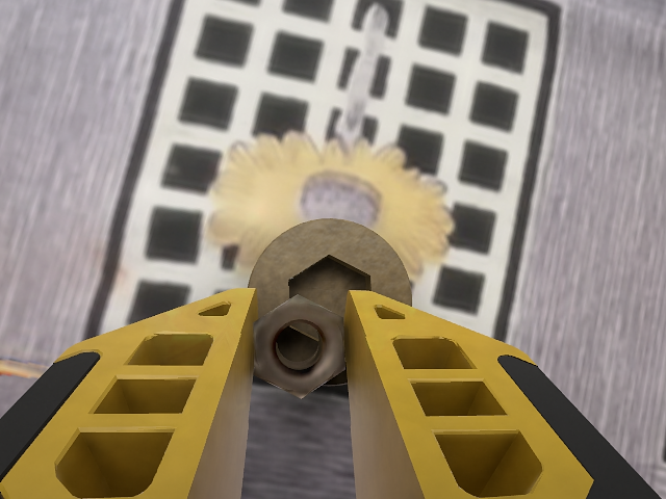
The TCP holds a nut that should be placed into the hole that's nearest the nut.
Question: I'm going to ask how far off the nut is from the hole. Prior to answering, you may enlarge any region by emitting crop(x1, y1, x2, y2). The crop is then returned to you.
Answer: crop(130, 199, 430, 499)
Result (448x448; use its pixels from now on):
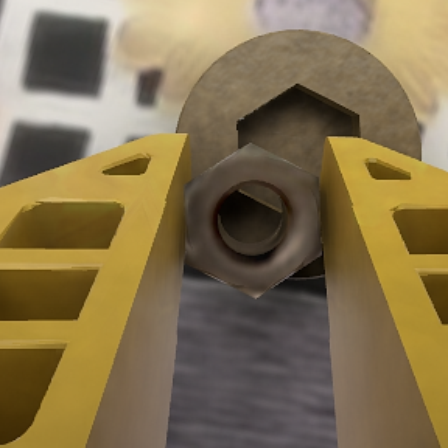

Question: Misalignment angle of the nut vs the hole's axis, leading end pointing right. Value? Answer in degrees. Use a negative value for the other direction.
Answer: -0.1

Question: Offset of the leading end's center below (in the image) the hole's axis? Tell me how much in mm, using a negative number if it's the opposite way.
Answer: 9.0

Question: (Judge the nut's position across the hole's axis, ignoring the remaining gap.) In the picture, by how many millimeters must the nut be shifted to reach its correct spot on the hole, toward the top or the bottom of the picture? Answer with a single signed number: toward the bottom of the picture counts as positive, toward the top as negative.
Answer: -9.0 mm

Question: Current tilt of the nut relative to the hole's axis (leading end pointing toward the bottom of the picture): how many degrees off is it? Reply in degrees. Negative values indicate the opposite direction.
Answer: 0.2
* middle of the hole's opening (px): [300, 152]
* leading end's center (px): [251, 212]
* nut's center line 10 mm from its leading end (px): [252, 218]
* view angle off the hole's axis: 5.2°
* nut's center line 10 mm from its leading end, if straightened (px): [252, 219]
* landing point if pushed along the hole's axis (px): [250, 210]
